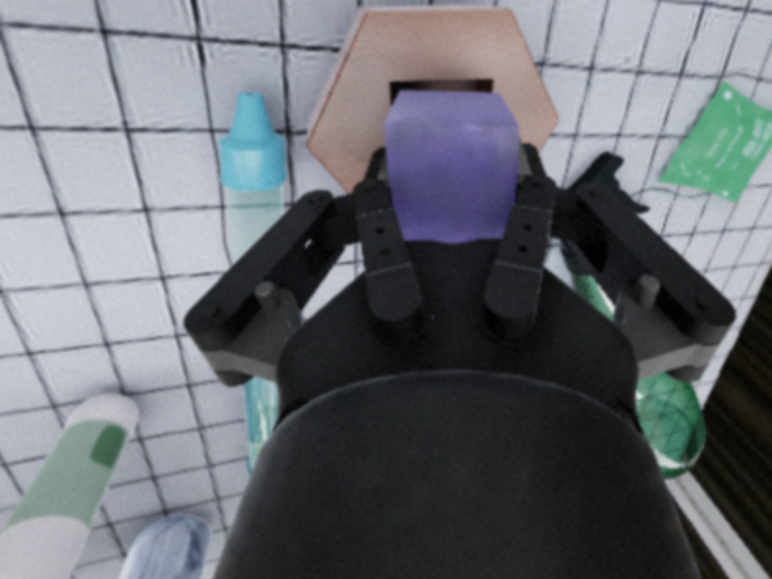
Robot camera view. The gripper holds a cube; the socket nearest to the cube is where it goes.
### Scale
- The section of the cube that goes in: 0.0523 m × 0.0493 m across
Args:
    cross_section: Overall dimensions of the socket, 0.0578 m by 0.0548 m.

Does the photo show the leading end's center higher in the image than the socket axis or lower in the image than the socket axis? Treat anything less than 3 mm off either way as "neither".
neither
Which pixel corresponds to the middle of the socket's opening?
(443, 132)
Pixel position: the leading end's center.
(450, 140)
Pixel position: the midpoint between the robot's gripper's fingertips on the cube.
(454, 156)
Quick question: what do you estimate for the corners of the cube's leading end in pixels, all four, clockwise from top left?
(398, 90), (501, 89), (497, 186), (405, 186)
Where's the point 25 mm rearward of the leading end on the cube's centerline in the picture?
(449, 159)
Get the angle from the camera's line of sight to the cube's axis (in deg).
19.8
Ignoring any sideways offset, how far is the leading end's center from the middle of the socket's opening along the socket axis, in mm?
12.7 mm
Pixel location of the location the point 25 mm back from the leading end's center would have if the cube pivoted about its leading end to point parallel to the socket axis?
(466, 160)
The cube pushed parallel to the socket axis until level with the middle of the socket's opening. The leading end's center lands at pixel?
(443, 132)
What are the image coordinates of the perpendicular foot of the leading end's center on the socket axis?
(450, 140)
